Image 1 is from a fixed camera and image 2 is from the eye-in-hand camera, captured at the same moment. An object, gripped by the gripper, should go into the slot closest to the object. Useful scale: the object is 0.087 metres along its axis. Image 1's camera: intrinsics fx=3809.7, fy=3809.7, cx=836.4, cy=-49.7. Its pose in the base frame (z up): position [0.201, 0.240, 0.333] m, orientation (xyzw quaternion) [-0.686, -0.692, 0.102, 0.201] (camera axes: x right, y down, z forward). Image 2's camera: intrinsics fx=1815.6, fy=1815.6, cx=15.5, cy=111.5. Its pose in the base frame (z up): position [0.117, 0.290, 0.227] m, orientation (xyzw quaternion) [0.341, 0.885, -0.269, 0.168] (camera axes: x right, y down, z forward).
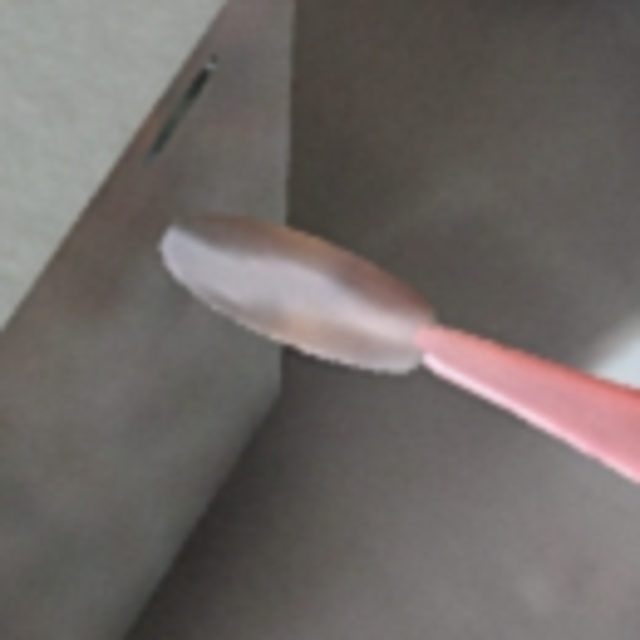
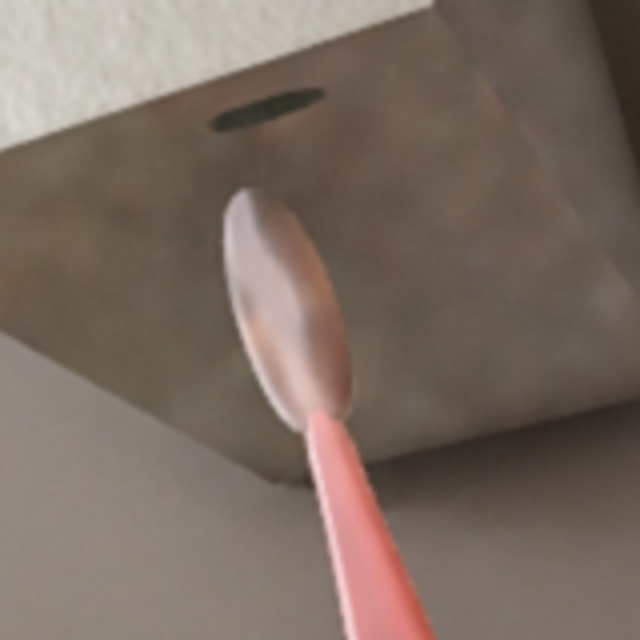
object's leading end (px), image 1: (166, 235)
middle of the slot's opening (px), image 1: (180, 111)
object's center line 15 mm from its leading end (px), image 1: (406, 335)
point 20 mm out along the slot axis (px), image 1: (487, 281)
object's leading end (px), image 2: (247, 194)
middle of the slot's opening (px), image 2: (266, 110)
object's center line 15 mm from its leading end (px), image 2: (316, 406)
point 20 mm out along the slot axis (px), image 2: (325, 420)
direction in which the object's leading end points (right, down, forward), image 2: [-0.22, -0.85, 0.49]
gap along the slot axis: 1.8 mm
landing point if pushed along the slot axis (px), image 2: (243, 170)
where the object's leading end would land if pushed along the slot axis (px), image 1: (140, 220)
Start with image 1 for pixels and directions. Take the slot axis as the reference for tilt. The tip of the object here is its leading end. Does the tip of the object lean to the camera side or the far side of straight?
It leans to the camera side, by 3°.
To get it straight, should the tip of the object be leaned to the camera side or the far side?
Lean it 3° to the far side.
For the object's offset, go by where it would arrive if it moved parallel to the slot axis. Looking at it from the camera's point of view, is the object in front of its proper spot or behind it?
behind
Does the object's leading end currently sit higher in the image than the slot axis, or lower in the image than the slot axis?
lower
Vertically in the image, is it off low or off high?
Low
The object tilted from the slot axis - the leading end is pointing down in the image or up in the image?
down
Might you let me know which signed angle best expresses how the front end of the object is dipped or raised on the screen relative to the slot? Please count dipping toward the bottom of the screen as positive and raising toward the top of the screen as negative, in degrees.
+6°
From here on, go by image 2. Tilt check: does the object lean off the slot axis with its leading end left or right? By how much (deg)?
7° left
